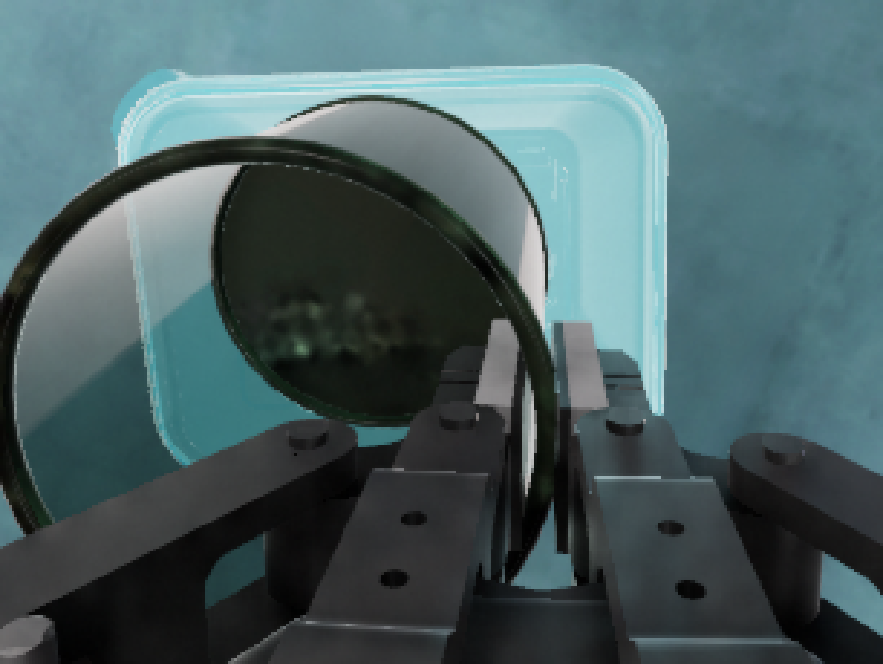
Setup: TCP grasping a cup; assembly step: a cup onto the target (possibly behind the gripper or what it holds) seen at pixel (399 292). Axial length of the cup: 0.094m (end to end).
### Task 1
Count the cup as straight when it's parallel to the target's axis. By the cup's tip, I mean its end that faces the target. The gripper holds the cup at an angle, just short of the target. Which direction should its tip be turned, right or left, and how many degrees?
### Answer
Left, 4.0 degrees
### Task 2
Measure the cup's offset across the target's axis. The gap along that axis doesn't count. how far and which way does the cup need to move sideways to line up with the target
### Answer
7 mm right
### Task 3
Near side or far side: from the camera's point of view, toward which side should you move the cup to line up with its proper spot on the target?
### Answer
Far side
